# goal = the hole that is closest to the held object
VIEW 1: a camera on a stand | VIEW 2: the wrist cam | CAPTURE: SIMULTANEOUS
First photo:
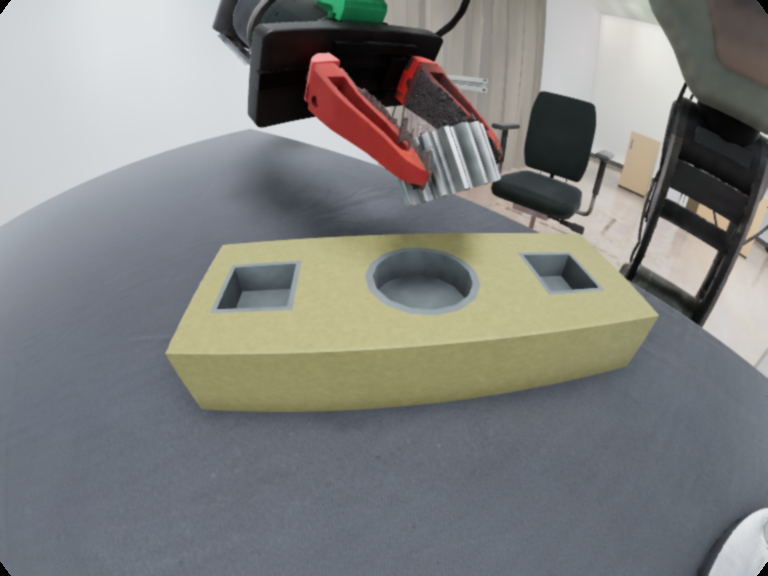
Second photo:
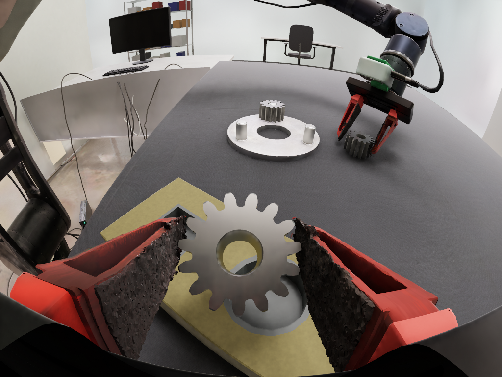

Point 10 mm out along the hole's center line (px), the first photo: (425,257)
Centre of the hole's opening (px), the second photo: (269,291)
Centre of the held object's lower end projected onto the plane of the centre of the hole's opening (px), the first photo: (444,263)
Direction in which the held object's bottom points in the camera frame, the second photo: [-0.04, 0.35, 0.94]
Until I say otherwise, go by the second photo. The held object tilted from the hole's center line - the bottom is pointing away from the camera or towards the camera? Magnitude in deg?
29.3° away
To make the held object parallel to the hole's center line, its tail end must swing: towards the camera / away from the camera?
Away
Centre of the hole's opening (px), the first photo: (423,276)
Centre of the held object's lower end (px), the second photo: (240,257)
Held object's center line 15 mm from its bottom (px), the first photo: (442,159)
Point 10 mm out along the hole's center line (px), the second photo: (271,284)
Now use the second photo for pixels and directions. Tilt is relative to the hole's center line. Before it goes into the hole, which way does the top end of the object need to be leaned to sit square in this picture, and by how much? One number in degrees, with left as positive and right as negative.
3.7°
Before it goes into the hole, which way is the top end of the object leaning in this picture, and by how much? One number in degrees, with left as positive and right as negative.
-3.7°
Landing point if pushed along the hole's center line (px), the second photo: (240,292)
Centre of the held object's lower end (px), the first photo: (453,192)
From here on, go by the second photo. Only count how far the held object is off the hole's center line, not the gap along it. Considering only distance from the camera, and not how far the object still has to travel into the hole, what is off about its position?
It is too close to the camera
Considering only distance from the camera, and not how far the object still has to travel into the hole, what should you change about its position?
Move it farther from the camera
